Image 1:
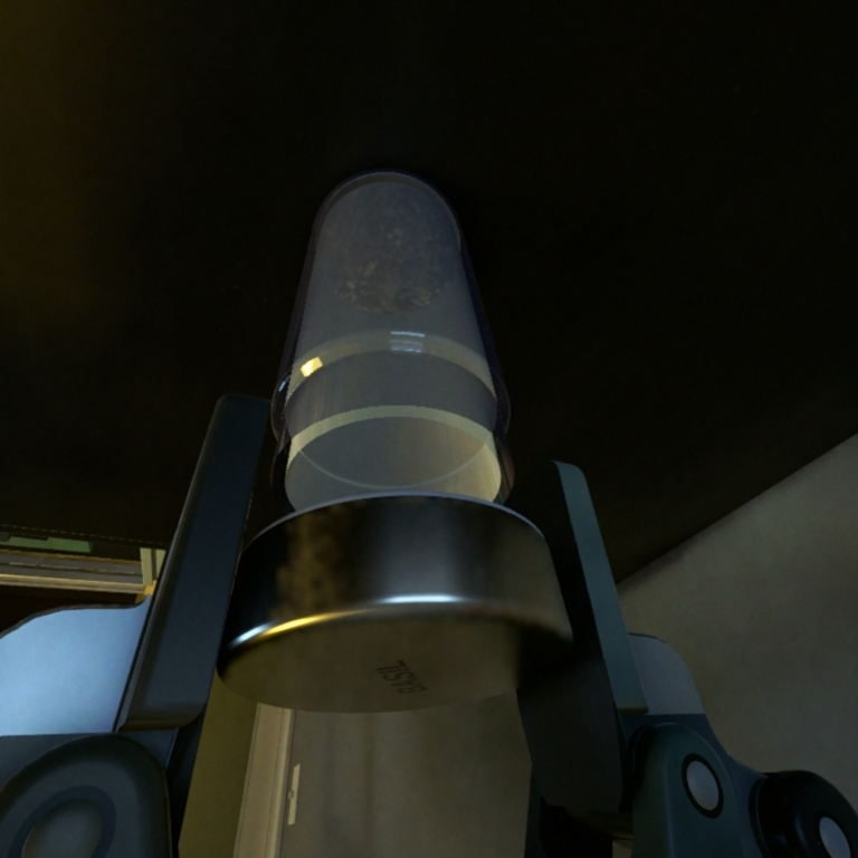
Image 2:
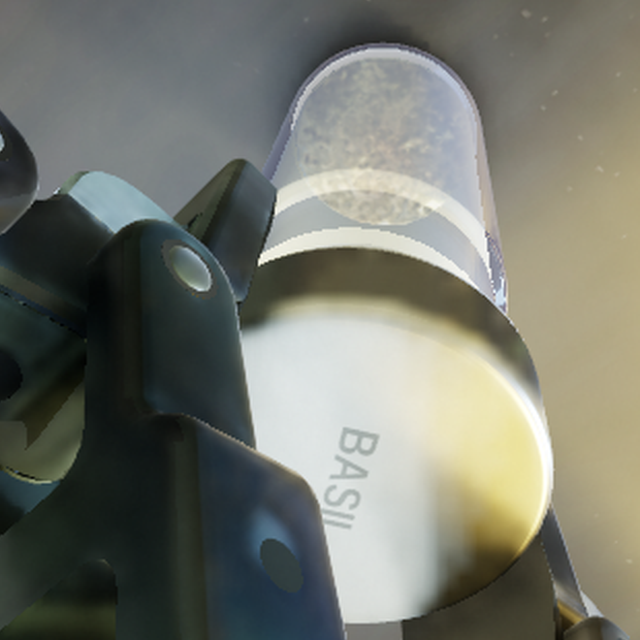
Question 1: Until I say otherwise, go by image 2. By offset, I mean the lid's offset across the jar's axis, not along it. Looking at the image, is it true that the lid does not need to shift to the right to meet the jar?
Yes
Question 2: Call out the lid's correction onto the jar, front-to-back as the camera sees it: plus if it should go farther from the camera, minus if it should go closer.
+2.2 mm
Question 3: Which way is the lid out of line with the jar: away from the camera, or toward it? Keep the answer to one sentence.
It is out of line toward the camera.
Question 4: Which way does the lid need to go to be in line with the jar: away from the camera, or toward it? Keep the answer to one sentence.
It needs to go away from the camera.
